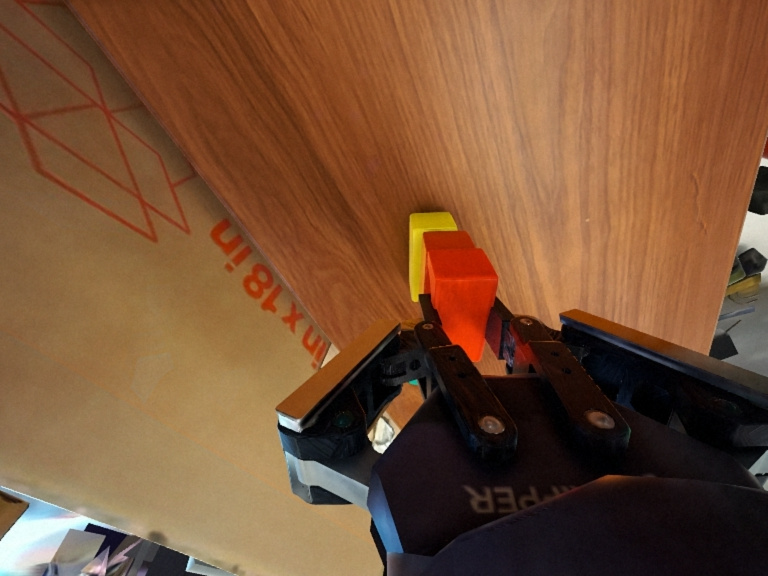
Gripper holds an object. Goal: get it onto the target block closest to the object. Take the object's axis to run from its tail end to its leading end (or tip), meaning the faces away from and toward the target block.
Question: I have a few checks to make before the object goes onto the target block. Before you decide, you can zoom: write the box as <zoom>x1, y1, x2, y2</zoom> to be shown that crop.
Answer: <zoom>360, 180, 540, 360</zoom>
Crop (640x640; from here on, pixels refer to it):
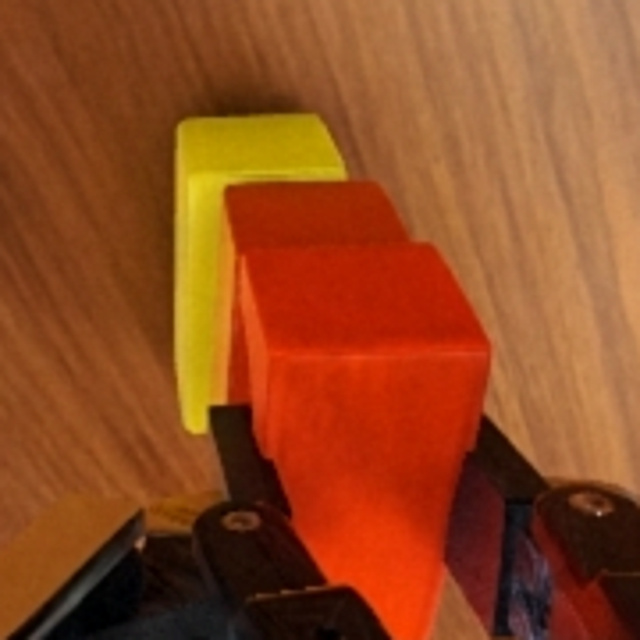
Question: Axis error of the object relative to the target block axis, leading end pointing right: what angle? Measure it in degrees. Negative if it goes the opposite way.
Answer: 0
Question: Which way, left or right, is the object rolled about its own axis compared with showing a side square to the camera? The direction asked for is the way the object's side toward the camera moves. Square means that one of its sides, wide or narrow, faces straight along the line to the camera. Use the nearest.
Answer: right
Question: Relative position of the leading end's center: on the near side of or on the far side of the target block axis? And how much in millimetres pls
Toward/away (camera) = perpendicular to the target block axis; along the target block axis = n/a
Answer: 3.4 mm to the near side
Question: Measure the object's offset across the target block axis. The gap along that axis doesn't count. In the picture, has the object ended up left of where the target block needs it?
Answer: No
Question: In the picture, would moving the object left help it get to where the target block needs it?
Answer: Yes
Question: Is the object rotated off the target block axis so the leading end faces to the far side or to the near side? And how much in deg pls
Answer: 1 degree to the near side
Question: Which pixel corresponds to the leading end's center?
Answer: [321, 398]
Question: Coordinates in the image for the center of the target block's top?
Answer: [309, 404]
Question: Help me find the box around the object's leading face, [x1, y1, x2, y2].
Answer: [229, 237, 435, 528]
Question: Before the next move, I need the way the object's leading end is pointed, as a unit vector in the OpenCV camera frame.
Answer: [0.00, -0.59, 0.81]
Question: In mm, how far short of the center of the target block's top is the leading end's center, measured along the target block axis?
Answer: 3.6 mm
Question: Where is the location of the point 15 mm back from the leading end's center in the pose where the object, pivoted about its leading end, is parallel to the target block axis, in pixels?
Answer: [338, 454]
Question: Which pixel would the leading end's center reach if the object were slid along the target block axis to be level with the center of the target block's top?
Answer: [317, 386]
